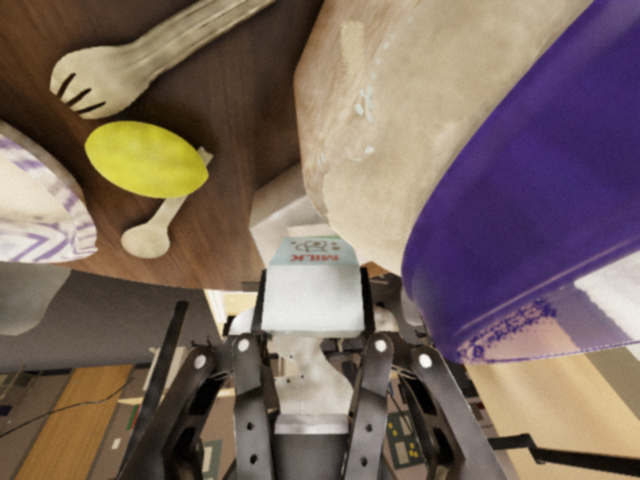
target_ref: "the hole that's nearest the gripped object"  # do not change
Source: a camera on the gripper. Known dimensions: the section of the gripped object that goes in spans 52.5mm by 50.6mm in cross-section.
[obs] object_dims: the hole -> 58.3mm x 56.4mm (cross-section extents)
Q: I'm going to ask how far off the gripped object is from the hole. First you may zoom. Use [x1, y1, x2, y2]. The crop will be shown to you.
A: [210, 160, 440, 390]
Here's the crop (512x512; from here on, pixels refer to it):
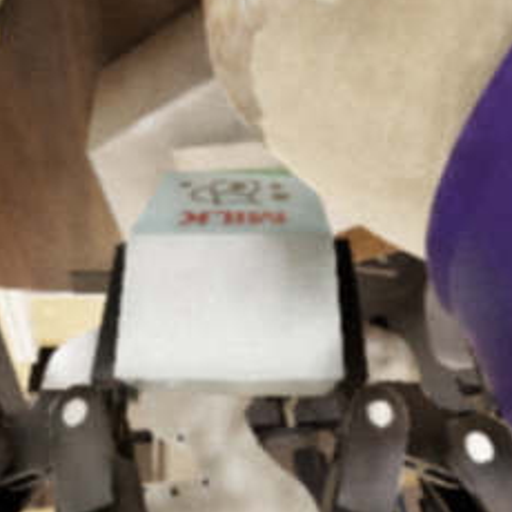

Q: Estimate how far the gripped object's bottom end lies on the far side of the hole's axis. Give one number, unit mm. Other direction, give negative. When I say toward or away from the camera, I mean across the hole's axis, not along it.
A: +1.7

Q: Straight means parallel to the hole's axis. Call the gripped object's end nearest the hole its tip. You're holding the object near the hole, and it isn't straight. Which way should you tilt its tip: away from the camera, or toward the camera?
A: toward

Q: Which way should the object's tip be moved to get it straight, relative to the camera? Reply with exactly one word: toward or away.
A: toward

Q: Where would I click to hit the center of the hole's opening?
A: (244, 193)

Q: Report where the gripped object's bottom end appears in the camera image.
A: (239, 232)

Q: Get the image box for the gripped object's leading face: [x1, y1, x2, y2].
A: [164, 166, 308, 291]

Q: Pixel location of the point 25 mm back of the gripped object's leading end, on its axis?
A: (236, 265)

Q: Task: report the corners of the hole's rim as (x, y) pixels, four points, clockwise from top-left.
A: (158, 151), (323, 134), (311, 225), (181, 240)

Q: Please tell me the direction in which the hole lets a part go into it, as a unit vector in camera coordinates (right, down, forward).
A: [-0.11, -0.75, 0.65]

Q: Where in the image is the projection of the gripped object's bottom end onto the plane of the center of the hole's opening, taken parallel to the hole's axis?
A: (234, 197)
